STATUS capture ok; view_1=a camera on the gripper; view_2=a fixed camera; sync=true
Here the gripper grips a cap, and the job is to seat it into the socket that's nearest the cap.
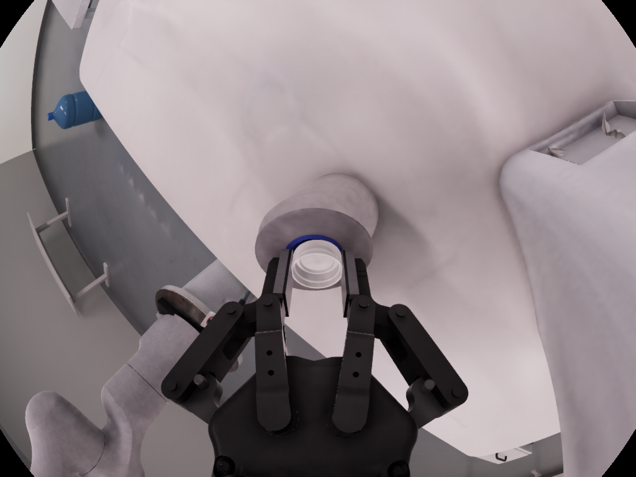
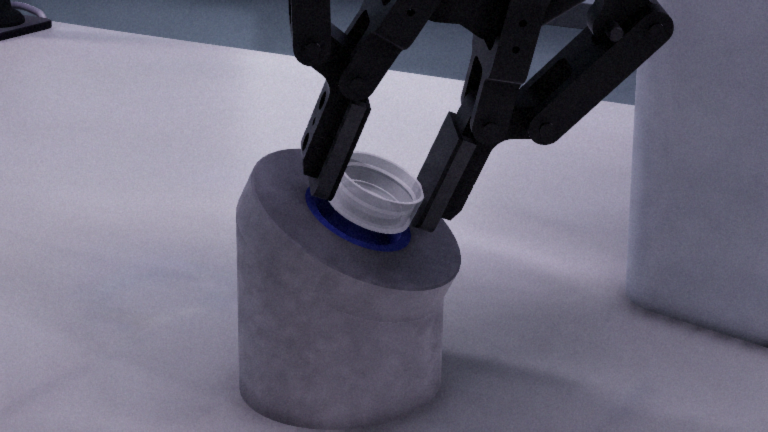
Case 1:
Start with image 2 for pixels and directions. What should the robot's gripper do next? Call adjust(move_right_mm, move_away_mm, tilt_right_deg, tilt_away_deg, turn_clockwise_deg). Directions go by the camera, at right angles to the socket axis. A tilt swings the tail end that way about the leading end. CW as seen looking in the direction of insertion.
adjust(-1.5, -2.6, 2, -2, 0)
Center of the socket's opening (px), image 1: (313, 256)
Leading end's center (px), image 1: (317, 257)
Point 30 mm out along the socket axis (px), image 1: (313, 294)
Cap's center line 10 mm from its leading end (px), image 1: (317, 268)
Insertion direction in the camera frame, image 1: [-0.01, -0.68, 0.73]
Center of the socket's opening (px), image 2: (358, 215)
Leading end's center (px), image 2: (366, 208)
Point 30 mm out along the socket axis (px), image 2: (394, 144)
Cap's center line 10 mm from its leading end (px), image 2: (378, 184)
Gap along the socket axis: 2 mm
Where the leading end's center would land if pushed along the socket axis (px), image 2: (363, 213)
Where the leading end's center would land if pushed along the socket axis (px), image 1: (317, 254)

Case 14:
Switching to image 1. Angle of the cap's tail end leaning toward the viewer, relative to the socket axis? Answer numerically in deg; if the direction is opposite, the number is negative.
2.6

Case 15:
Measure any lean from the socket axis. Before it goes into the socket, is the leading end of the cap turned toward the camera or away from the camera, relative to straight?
away
